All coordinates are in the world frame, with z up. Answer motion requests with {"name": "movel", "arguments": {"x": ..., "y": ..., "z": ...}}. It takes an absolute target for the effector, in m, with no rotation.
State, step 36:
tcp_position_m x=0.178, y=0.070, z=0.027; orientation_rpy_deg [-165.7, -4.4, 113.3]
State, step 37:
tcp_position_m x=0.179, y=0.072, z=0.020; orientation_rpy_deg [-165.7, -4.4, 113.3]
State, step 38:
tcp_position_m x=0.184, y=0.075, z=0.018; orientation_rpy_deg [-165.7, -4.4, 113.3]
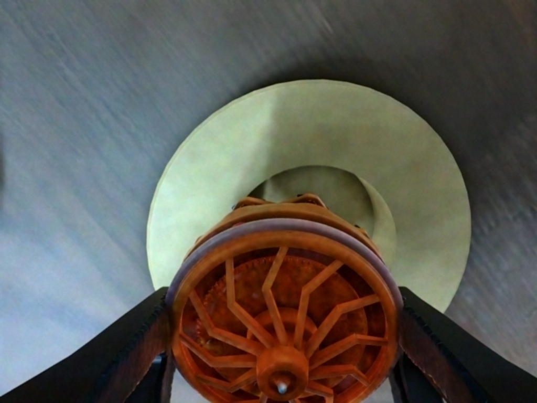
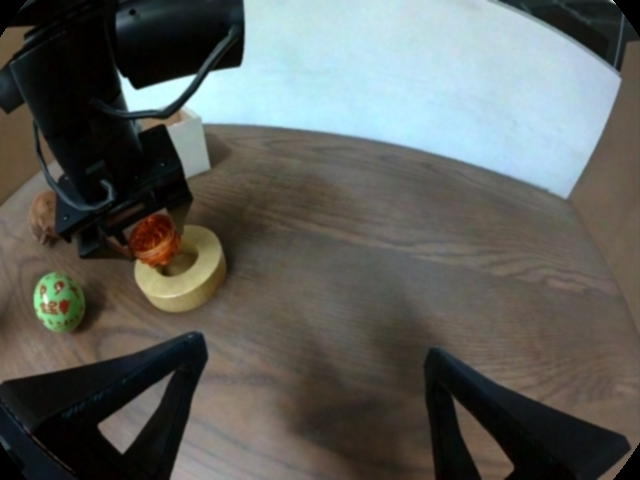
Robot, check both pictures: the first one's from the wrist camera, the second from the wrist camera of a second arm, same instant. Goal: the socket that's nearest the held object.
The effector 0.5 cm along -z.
{"name": "movel", "arguments": {"x": 0.184, "y": 0.075, "z": 0.013}}

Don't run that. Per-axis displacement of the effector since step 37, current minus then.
x=0.005, y=0.003, z=-0.002

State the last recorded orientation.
[-165.7, -4.4, 113.3]
